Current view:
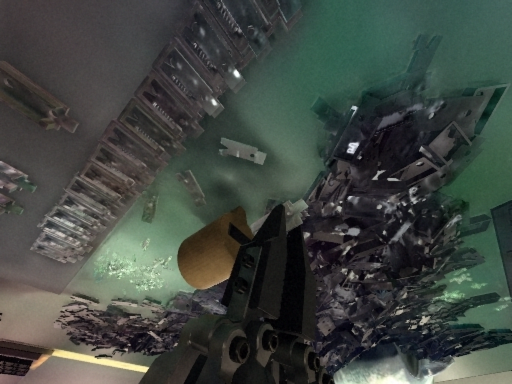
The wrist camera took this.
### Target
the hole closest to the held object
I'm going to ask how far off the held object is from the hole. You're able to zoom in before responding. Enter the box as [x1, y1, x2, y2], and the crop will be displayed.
[220, 150, 340, 270]
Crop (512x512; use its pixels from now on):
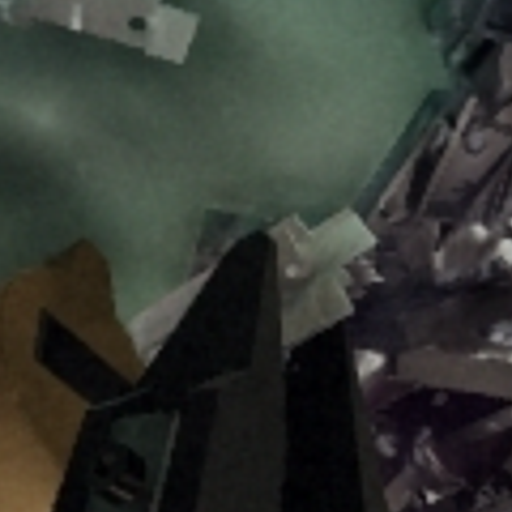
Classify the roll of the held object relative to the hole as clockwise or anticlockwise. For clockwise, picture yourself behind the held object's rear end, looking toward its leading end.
anticlockwise
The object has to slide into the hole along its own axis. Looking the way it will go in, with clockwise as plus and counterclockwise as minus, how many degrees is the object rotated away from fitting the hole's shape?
-10°
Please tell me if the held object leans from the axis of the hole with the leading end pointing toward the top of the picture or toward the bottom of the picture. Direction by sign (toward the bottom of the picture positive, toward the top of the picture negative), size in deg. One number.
3
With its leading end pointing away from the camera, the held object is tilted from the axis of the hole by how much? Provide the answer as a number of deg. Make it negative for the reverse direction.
-3
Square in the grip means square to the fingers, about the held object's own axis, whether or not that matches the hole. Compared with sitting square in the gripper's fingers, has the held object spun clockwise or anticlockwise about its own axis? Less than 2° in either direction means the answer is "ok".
anticlockwise
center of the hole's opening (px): [89, 374]
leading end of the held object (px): [165, 362]
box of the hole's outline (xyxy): [41, 314, 131, 433]
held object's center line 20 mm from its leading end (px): [269, 298]
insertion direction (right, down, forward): [-0.79, 0.52, 0.32]
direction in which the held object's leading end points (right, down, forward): [-0.79, 0.56, 0.27]
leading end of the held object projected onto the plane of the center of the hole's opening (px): [100, 398]
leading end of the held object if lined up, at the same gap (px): [154, 338]
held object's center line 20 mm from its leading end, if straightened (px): [271, 304]
